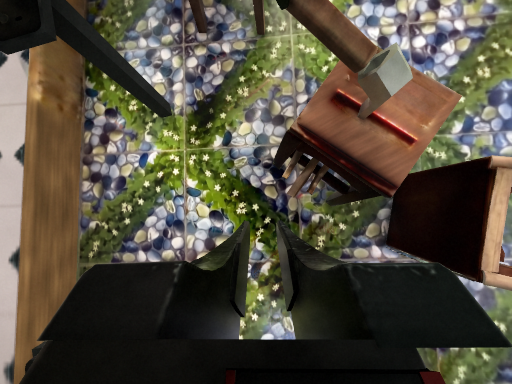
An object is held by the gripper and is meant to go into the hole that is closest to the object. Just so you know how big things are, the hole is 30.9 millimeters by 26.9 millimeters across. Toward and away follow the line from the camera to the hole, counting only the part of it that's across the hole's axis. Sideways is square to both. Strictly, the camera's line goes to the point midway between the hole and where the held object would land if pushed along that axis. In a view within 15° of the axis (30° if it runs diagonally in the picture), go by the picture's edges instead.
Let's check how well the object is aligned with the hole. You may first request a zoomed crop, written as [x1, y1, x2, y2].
[290, 0, 430, 140]
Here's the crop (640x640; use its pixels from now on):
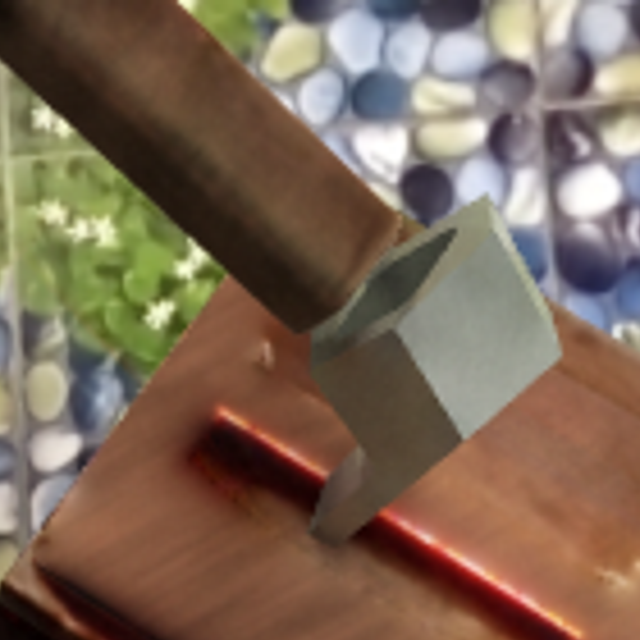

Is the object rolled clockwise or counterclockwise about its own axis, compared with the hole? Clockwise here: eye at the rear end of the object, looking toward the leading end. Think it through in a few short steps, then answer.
Across its leading end, its midline runs from (320, 327) to (385, 244)
Matched to the hole, that would run from (328, 320) to (376, 252)
So it's rolled about 16° clockwise
Answer: clockwise

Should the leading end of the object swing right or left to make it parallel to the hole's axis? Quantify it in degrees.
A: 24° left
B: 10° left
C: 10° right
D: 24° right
B

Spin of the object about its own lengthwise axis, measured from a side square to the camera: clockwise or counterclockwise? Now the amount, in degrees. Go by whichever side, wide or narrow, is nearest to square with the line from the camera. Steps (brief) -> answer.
Across its leading end, its midline runs from (320, 327) to (385, 244)
Square to the camera, that would run from (312, 330) to (395, 238)
So it's rolled about 32° counterclockwise
Answer: counterclockwise, 32°

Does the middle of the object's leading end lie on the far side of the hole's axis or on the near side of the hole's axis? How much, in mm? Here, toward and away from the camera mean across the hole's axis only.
Unclear from this view: somewhere between 3.0 mm to the near side and 14.0 mm to the far side. I'd look again from closer, or from another side.

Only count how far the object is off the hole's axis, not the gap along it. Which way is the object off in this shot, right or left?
It's off to the left.

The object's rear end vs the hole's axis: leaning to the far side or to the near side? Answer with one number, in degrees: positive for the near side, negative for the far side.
-9

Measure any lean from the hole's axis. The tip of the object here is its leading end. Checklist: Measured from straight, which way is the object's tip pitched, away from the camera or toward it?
The tip is pitched 9° toward the camera.

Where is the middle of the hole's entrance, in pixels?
(392, 286)

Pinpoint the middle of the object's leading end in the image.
(352, 286)

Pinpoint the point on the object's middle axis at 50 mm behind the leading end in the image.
(235, 174)

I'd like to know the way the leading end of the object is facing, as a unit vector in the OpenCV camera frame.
[0.81, 0.57, 0.14]

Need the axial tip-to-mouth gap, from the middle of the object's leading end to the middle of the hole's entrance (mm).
8.4 mm

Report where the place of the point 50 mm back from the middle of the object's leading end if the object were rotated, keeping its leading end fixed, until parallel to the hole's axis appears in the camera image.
(262, 145)

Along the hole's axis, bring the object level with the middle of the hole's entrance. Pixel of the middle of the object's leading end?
(366, 308)
